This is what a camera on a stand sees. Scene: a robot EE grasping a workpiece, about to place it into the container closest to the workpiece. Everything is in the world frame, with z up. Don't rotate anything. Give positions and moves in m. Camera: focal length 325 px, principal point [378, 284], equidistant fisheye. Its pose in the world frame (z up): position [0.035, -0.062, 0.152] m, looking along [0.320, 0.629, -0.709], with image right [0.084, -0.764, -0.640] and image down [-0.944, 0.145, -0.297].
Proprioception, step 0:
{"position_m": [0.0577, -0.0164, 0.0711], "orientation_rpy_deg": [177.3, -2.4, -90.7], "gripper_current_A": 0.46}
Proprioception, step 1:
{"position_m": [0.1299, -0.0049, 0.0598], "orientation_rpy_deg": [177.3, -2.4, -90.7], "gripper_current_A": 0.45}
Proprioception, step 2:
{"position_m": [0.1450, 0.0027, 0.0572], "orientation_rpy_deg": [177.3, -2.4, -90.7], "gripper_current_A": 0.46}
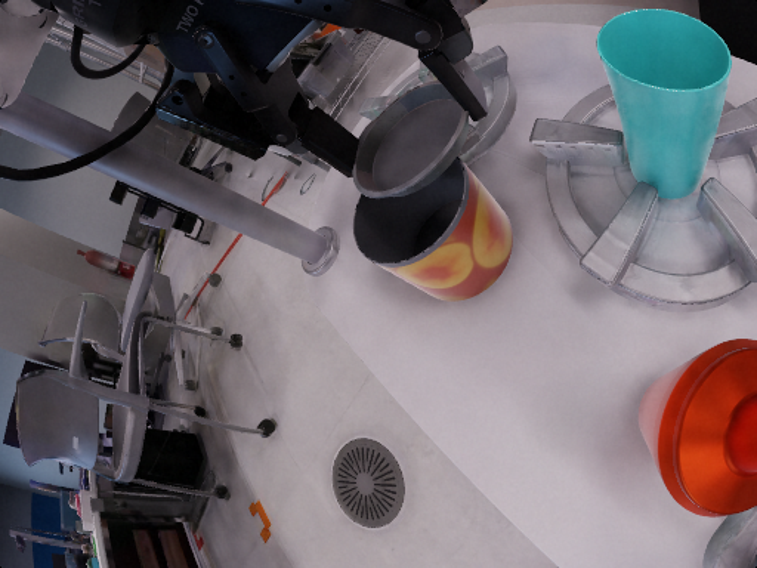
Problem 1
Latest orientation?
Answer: [177.3, -2.4, -90.7]

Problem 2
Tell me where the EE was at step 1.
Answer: [0.1299, -0.0049, 0.0598]
